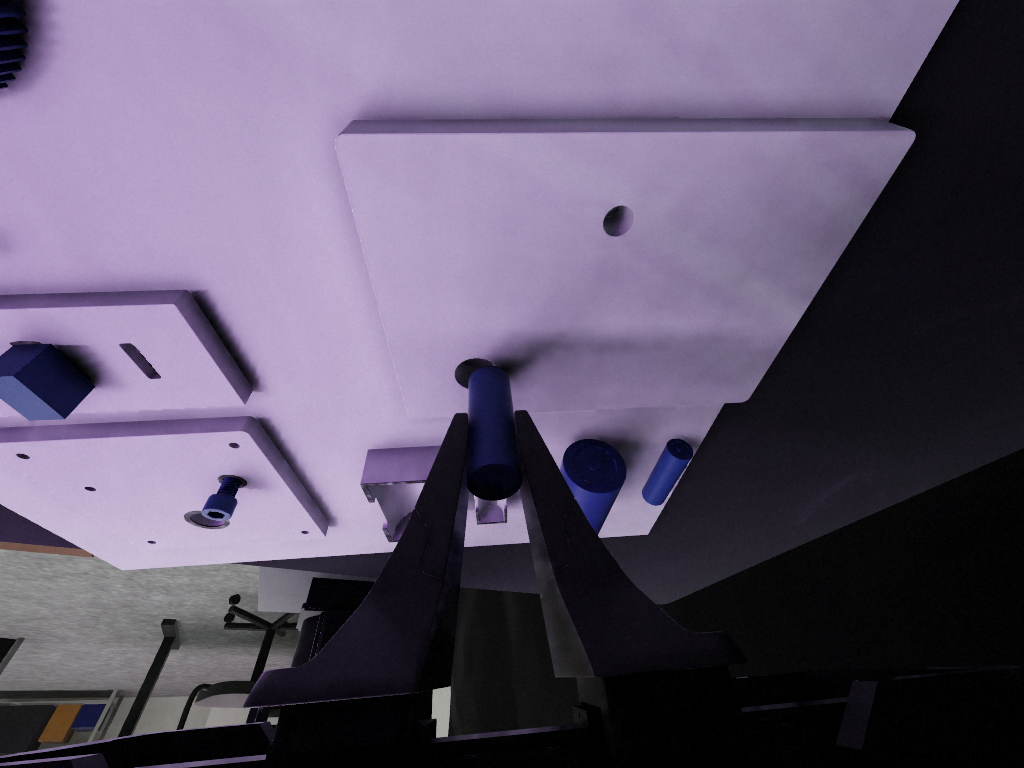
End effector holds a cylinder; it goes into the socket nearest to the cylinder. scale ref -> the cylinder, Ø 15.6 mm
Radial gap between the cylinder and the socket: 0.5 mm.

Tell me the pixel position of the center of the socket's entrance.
[476, 374]
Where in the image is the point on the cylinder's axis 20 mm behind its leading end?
[491, 416]
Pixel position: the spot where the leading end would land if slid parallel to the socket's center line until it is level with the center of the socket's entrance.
[488, 373]
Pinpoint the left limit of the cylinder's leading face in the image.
[468, 382]
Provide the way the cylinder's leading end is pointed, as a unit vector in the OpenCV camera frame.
[-0.08, -0.59, 0.80]
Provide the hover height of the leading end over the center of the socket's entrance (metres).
0.0045
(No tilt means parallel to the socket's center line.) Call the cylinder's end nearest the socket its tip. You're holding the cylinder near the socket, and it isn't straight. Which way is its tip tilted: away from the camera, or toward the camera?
away
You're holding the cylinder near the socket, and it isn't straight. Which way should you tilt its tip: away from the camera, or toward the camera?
toward
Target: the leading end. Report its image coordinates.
[489, 381]
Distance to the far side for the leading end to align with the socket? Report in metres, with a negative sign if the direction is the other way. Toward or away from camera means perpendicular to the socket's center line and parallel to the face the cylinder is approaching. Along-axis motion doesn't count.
0.0005
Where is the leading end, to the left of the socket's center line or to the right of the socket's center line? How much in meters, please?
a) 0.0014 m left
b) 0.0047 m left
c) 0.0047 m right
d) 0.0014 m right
c
